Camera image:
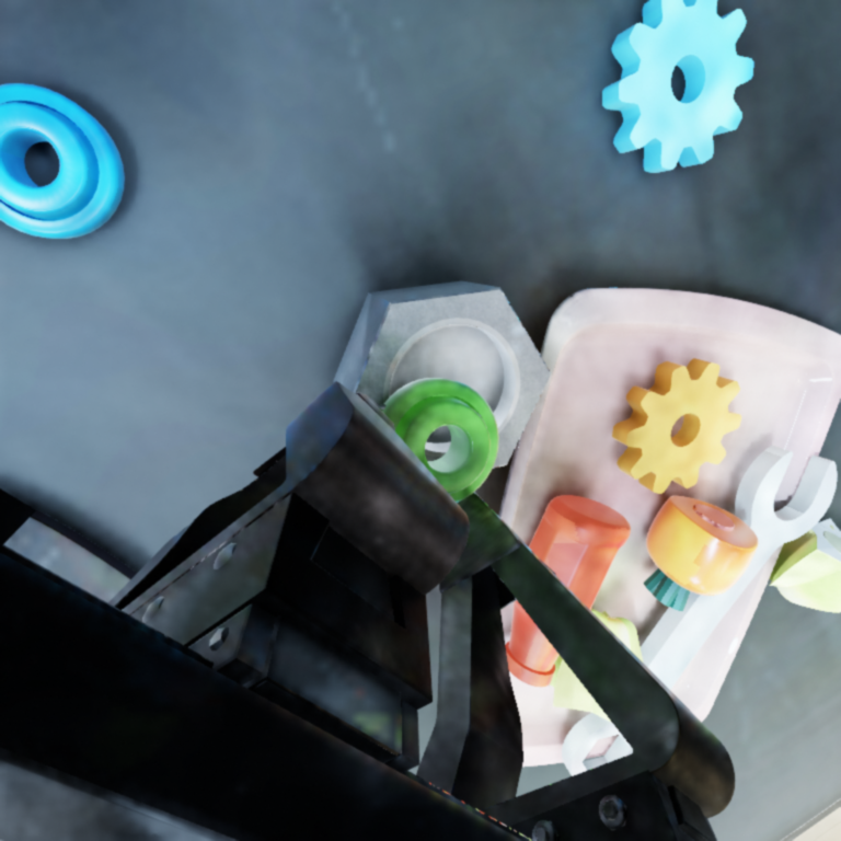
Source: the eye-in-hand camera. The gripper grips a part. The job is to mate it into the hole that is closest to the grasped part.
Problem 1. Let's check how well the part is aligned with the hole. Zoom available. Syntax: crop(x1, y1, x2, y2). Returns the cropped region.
crop(210, 250, 600, 640)
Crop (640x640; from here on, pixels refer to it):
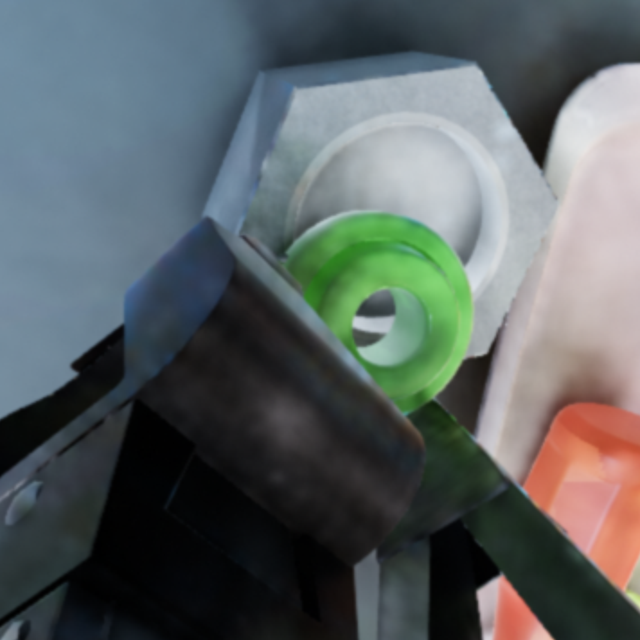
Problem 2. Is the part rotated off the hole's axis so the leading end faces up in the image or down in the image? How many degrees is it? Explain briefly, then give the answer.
Leading end at [362, 313]
10 mm back along its center line: [383, 324]
If it were straight, that would be at [380, 335]
The difference has a component of 10.2 px up in the image
At about 5.9 px/mm, that's 10.2 / 5.9 = 1.7 mm
Its tail end leans asin(1.7 / 10) = 10° that way, so its leading end points down in the image
So: 10° down
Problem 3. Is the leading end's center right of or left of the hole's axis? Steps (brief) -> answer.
Leading end at [362, 313], hole at [400, 232]
Gap along the axis ≈ 8.6 mm
Pushed straight in, it lands at [347, 296]
Its miss has a component of 52.5 px left
Scale that way ≈ 5.39 px/mm
Offset = 52.5 / 5.39 = 9.7 mm
So: left
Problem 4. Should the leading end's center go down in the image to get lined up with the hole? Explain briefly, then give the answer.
Leading end at [362, 313], hole at [400, 232]
Gap along the axis ≈ 8.6 mm
Pushed straight in, it lands at [347, 296]
Its miss has a component of 58.9 px down in the image
Scale that way ≈ 5.38 px/mm
Offset = 58.9 / 5.38 = 10.9 mm
So: no
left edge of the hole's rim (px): [292, 241]
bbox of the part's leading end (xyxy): [261, 209, 455, 411]
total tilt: 10°
